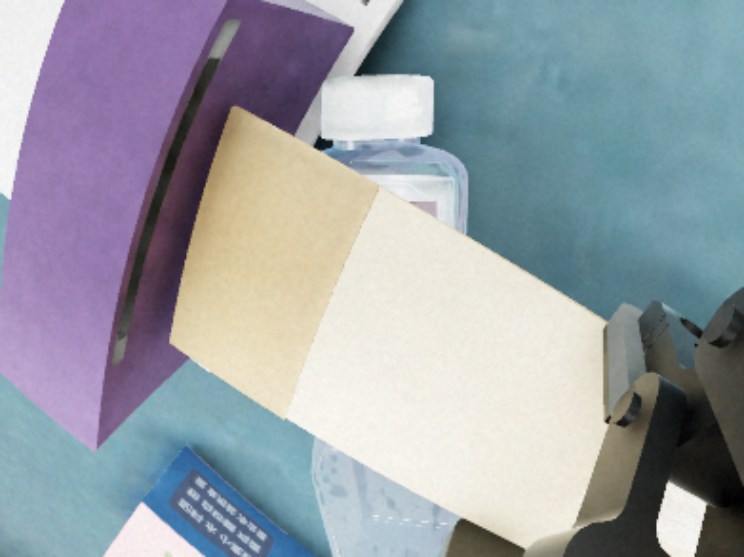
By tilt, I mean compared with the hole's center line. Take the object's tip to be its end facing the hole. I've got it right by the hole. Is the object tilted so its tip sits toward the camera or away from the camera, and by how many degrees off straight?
Tip away from the camera, 5°
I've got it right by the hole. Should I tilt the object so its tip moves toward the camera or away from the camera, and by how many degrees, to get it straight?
Tip toward the camera, 5°
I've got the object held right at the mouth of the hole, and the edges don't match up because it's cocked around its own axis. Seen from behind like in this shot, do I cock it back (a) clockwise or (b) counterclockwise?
a
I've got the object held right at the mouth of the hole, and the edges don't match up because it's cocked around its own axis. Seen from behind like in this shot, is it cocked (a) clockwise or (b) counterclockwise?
b
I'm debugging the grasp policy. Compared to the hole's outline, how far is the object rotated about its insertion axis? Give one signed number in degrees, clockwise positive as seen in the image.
-3°
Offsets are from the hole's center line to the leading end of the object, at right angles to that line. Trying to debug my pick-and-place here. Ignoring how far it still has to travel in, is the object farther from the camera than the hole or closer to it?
Farther
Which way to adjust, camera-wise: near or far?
Near.
